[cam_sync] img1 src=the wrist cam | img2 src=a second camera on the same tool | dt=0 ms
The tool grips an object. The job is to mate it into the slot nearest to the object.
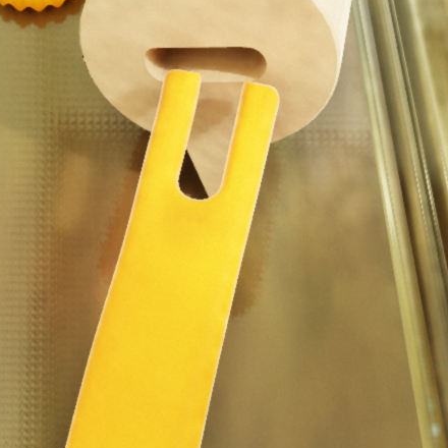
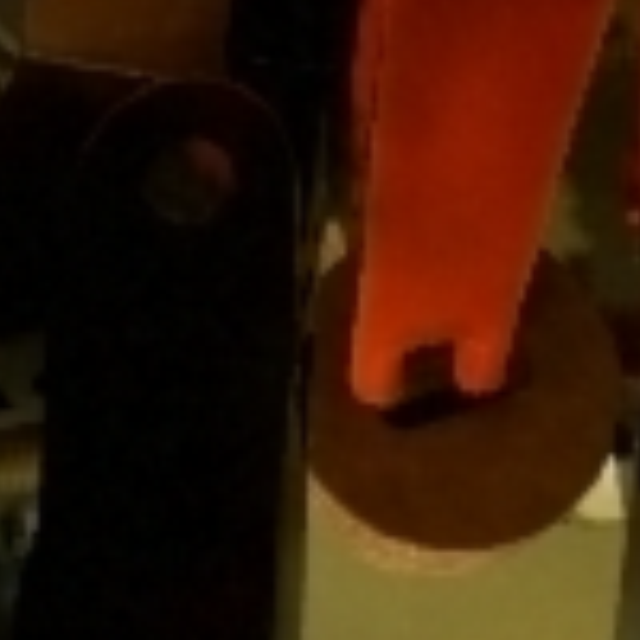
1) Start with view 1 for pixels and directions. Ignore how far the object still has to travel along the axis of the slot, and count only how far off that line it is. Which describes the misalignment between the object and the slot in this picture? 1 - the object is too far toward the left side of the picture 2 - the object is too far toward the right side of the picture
2
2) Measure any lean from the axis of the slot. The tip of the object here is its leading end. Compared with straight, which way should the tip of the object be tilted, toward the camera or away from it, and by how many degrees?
Away from the camera, 7°
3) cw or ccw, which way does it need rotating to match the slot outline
ccw
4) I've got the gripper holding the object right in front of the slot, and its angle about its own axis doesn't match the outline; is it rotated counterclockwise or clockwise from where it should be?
It's rotated 14° clockwise from where it should be.
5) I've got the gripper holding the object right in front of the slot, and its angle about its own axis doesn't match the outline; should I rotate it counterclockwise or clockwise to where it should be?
Rotate it 14° counterclockwise.
